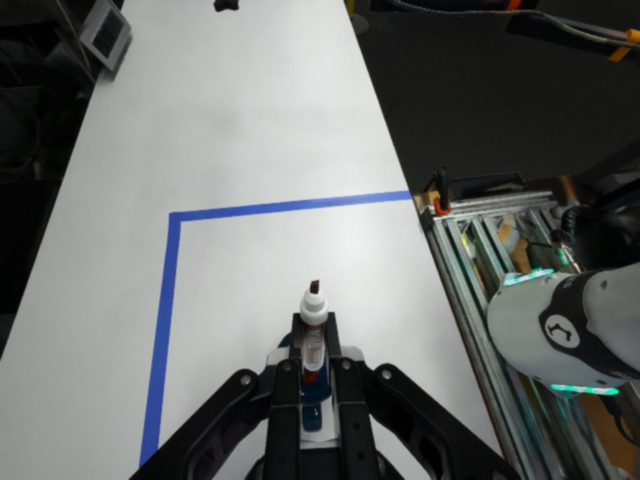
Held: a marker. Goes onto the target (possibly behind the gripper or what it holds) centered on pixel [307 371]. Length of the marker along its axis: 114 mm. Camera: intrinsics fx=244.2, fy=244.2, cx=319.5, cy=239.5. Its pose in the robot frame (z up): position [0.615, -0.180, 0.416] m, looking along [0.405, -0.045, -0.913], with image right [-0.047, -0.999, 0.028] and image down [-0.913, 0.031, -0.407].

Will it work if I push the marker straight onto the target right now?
No. Tilt the marker's back end 21.5 degrees toward the bottom of the picture, pivoting on its leading end. Shift the marker 4.9 mm to the left and 9.3 mm toward the bottom of the picture. Then slide it straight on.

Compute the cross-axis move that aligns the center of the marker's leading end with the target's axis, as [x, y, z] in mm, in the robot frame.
[-9.1, 5.3, 0.0]

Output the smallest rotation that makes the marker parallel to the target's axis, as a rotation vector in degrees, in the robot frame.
[-1, -21, 0]

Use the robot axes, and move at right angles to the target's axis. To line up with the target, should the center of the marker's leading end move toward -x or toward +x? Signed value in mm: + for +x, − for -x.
-9.1

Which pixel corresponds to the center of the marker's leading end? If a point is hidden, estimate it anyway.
(313, 360)

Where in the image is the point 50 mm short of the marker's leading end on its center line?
(313, 334)

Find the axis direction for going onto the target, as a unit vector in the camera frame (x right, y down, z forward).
[-0.03, 0.41, 0.91]

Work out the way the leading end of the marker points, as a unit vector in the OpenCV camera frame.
[-0.03, 0.71, 0.70]

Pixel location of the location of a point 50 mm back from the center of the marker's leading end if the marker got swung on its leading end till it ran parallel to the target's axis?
(313, 363)

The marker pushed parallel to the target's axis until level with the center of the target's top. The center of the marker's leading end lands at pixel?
(313, 359)
